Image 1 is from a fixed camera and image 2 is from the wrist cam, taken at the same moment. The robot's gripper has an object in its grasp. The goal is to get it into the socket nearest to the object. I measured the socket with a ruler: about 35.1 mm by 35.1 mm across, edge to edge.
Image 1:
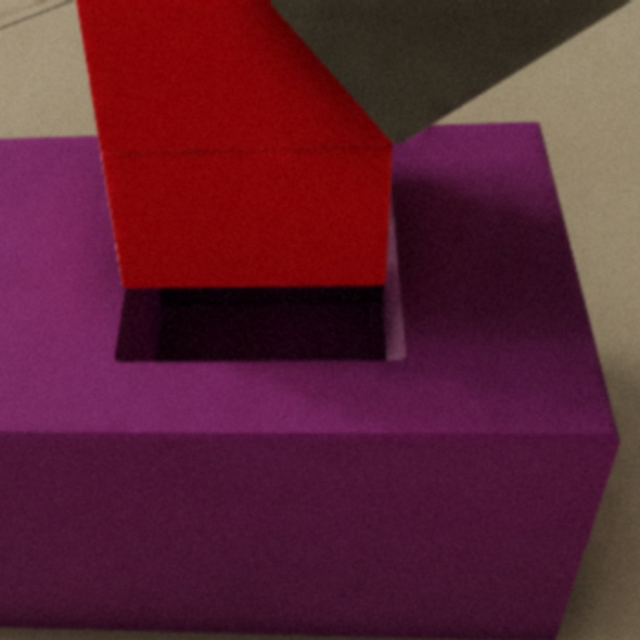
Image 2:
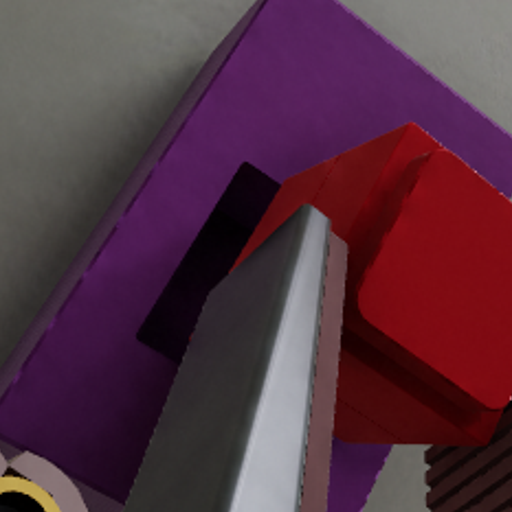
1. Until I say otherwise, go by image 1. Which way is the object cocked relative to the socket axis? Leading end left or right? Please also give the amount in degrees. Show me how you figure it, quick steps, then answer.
Leading end at (257, 210)
20 mm back along its center line: (249, 72)
If it were straight, that would be at (249, 80)
The difference has a component of 0.7 px right
At about 8.49 px/mm, that's 0.7 / 8.49 = 0.1 mm
Its tail end leans asin(0.1 / 20) = 0° that way
=> 0°
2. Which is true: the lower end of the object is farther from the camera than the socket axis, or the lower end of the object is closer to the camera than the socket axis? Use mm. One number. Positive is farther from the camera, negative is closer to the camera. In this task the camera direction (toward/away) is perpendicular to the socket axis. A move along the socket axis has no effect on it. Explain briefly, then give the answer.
Image 1: leading end at (257, 210), socket at (261, 261)
Image 2: leading end at (316, 310), socket at (281, 302)
Let g be the gap along the axis, d the offset away from image 1's camera, and s the offset to the right in image 1
s ≈ -0.2 mm
In image 1 it looks 6.6 mm out along the axis: 0.73 g + 0.68 d = 6.6
In image 2 it looks 3.4 mm across the axis (down is positive): 0.76 d + 0.65 s = 3.4
Solving: g = 4.7 mm, d = 4.6 mm
=> 4.6
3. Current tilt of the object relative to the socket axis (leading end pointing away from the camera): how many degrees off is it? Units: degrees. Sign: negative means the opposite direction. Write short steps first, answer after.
If it were straight, the object would be seen about 50° from end-on
It's seen about 55° from end-on
Its tail end leans 55 - 50 = 5° farther from the camera, so its leading end points closer to the camera
=> -5
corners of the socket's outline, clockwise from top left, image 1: (143, 180), (390, 173), (406, 360), (113, 361)
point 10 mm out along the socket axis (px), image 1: (258, 202)
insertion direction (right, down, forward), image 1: [0.09, 0.69, 0.72]
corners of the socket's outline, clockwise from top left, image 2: (244, 159), (409, 272), (320, 448), (133, 337)
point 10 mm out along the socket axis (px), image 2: (304, 293)
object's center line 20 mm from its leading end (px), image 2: (379, 298)
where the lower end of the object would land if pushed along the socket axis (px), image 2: (305, 314)
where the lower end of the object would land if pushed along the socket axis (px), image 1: (258, 238)
